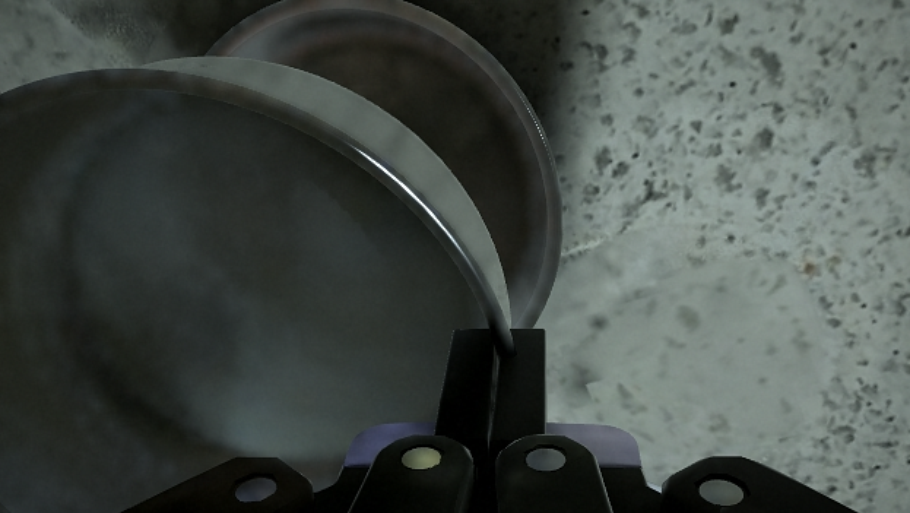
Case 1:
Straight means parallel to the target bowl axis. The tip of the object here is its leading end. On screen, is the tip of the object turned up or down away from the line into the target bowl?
up

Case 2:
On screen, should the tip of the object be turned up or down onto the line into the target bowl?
down

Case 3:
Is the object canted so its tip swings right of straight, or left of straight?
Left

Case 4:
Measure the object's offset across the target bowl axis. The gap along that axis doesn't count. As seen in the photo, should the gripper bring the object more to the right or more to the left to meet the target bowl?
It should bring it more to the left.

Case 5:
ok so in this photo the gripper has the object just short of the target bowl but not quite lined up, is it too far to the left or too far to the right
too far to the right

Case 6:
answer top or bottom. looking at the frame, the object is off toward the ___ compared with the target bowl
top

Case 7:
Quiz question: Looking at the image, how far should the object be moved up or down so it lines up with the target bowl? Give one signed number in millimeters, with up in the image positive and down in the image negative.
-7.2 mm

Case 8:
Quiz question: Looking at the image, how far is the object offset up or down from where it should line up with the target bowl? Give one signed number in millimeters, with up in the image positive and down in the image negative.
+7.2 mm
